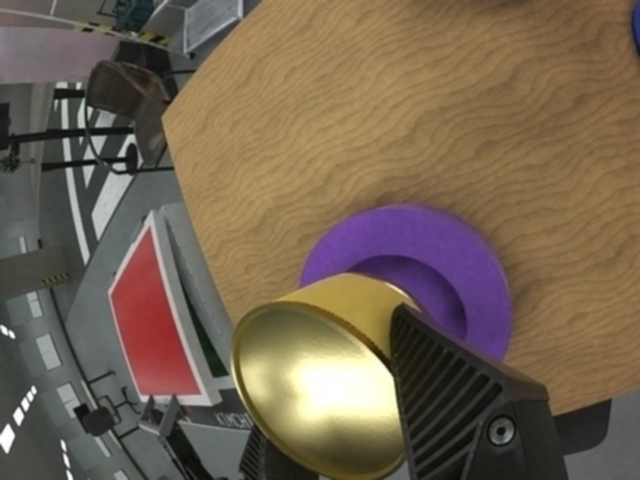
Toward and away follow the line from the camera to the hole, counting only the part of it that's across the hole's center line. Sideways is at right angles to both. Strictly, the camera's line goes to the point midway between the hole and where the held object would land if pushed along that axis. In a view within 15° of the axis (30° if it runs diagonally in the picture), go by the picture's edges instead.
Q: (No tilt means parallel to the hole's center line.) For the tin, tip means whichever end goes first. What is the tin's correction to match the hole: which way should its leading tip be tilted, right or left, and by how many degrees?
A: Left, 4 degrees
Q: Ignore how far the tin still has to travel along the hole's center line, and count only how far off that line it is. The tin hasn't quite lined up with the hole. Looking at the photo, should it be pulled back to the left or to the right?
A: It should be pulled back to the right.
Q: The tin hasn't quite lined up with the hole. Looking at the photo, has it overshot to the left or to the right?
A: It has overshot to the left.
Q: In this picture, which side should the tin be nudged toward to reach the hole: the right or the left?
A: It should be nudged toward the right.
